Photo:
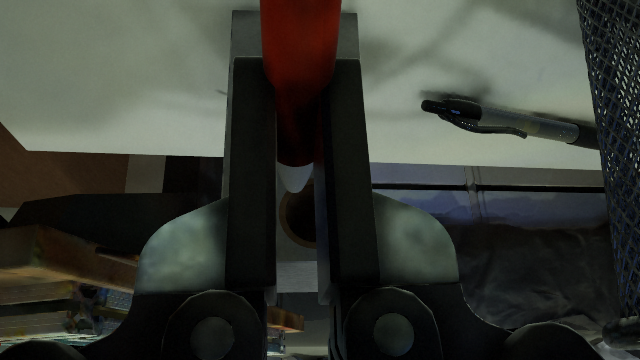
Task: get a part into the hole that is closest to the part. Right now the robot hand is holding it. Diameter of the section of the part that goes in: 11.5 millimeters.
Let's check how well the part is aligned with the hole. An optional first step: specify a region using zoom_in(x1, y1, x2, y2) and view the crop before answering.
zoom_in(180, 30, 430, 280)
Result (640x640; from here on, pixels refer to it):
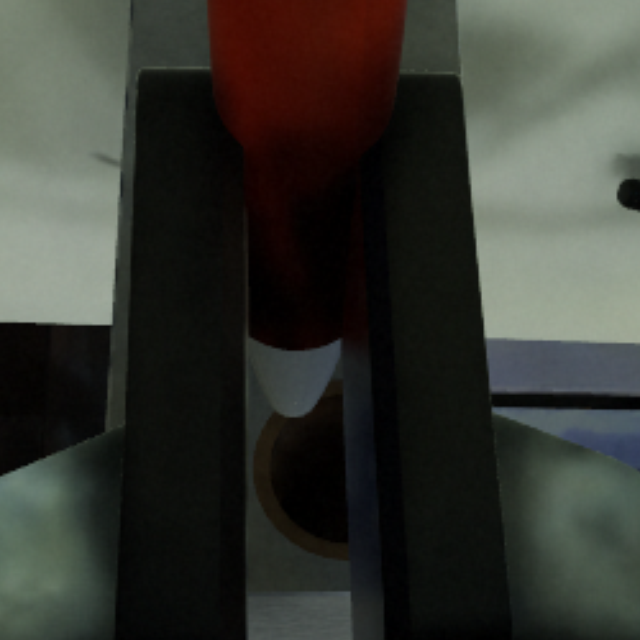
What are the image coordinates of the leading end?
(292, 398)
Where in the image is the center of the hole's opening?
(347, 467)
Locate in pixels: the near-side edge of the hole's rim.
(340, 543)
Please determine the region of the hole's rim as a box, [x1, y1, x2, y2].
[269, 394, 425, 543]
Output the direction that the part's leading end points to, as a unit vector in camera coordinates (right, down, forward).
[-0.06, 0.52, 0.85]
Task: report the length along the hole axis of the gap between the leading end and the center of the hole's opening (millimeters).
23.8 mm
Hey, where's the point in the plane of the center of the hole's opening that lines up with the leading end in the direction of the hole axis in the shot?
(289, 481)
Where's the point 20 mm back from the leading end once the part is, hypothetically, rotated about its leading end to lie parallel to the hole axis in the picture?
(296, 296)
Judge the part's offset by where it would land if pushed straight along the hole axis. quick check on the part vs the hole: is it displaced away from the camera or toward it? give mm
toward the camera, 2.3 mm
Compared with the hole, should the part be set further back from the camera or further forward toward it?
Further back
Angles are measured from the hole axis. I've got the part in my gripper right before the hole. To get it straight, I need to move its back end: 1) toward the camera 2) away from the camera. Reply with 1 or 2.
1
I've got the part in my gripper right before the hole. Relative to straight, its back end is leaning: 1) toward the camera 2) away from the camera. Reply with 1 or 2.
2
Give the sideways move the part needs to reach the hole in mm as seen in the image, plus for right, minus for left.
+6.1 mm
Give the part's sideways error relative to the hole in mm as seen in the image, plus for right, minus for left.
-6.1 mm
